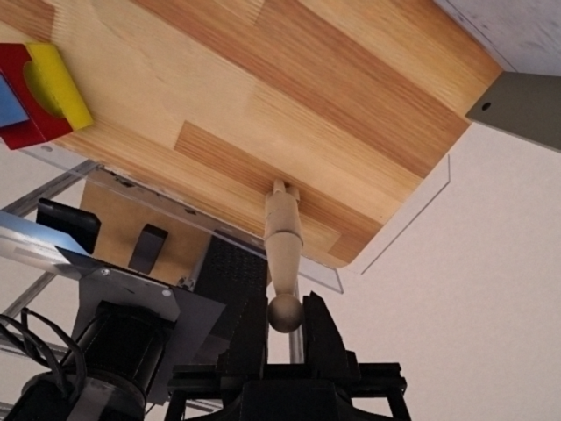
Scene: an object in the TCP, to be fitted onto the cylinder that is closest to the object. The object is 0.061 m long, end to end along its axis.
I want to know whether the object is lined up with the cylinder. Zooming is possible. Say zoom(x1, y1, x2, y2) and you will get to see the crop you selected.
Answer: zoom(180, 150, 400, 370)
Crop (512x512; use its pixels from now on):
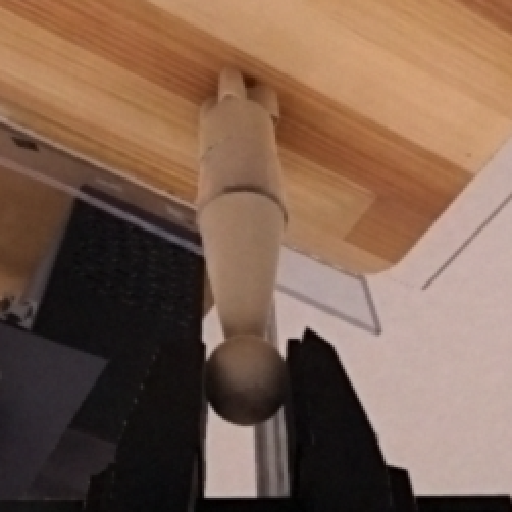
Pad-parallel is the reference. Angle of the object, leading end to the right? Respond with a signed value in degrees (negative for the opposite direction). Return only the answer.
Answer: 0
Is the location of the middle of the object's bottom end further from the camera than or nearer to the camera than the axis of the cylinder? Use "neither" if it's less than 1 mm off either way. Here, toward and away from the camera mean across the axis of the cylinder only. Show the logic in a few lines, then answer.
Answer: Leading end at (241, 221), cylinder at (242, 223)
Gap along the axis ≈ 9.5 mm
Pushed straight on, it lands at (241, 202)
Its miss has a component of 20.4 px nearer to the camera
Scale that way ≈ 2.63 px/mm
Offset = 20.4 / 2.63 = 7.8 mm
So: nearer
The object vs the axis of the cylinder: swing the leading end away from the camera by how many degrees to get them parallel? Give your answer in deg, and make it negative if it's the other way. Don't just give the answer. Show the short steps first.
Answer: If it were straight, the object would be seen about 37° from end-on
It's seen about 47° from end-on
Its rear end leans 47 - 37 = 10° further from the camera, so its leading end points nearer to the camera
So: 10
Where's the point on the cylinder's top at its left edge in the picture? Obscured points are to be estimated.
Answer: (196, 224)
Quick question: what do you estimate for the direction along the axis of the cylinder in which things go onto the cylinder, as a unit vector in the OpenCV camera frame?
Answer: [-0.01, -0.50, 0.87]
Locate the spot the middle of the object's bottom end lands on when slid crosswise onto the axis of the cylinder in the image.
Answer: (242, 242)
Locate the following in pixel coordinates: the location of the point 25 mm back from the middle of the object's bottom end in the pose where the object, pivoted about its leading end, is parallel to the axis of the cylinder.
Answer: (243, 279)
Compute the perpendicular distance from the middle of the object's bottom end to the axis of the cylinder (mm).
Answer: 7.8
